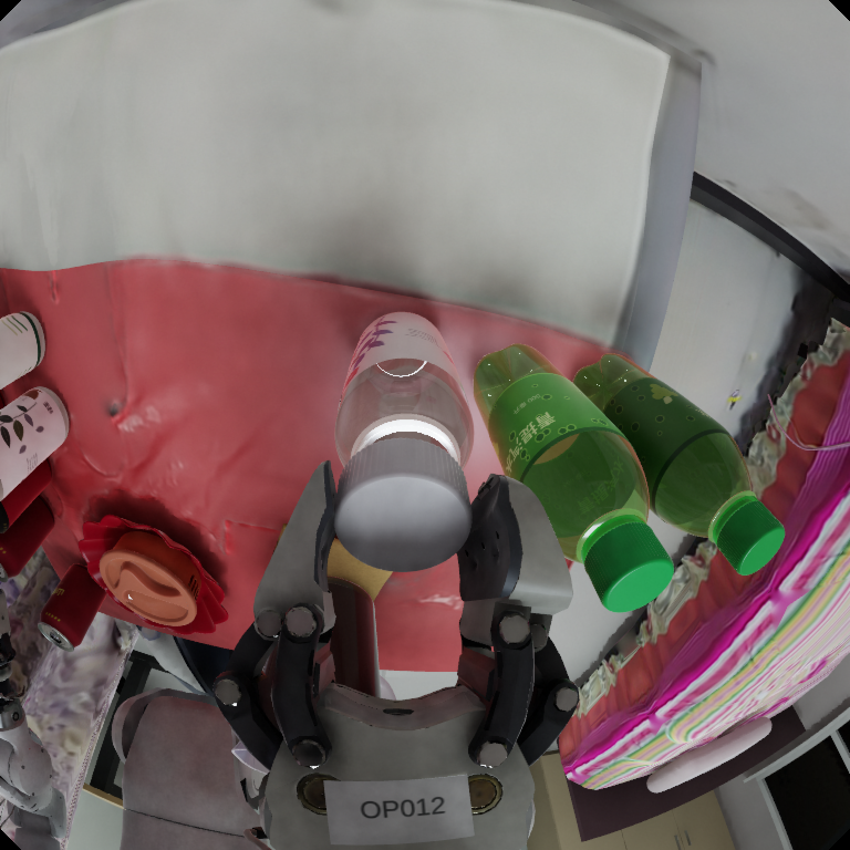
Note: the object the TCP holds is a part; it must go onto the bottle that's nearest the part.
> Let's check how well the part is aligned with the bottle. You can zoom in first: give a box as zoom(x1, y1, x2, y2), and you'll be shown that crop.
zoom(270, 340, 500, 570)
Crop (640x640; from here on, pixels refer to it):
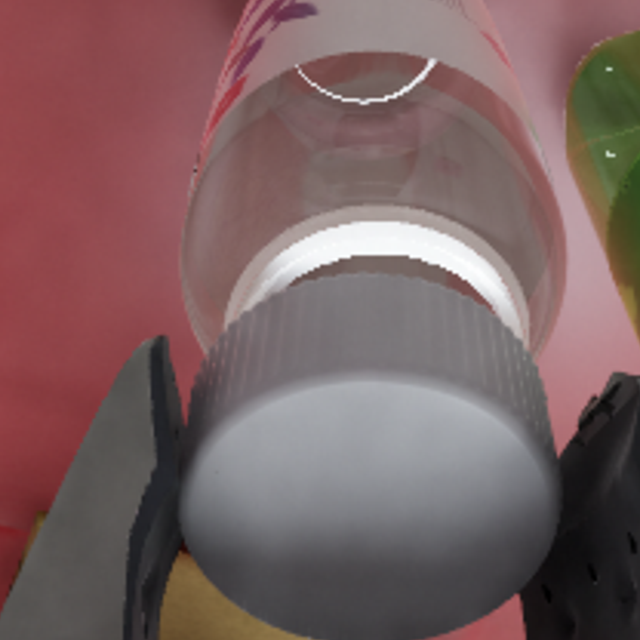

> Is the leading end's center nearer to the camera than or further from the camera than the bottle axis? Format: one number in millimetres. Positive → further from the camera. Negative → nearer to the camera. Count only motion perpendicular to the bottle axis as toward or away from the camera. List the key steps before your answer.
Leading end at (368, 424), bottle at (378, 369)
Gap along the axis ≈ 21.7 mm
Pushed straight on, it lands at (365, 326)
Its miss has a component of 43.0 px nearer to the camera
Scale that way ≈ 6.14 px/mm
Offset = 43.0 / 6.14 = 7.0 mm
Final answer: -7.0

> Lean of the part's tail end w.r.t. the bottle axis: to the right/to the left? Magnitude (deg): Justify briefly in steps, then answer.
Leading end at (368, 424)
10 mm back along its center line: (368, 480)
If it were straight, that would be at (370, 478)
The difference has a component of 1.4 px to the left
At about 9.01 px/mm, that's 1.4 / 9.01 = 0.2 mm
Its tail end leans asin(0.2 / 10) = 1° that way, so its leading end points to the right
Final answer: 1° left

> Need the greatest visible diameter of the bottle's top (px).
303

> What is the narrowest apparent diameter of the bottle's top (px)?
250

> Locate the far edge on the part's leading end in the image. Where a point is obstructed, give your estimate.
(374, 551)

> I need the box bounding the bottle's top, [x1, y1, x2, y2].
[226, 234, 529, 485]

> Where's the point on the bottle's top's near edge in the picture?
(374, 233)

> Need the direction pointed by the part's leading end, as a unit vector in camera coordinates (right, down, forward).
[-0.05, -0.48, 0.87]
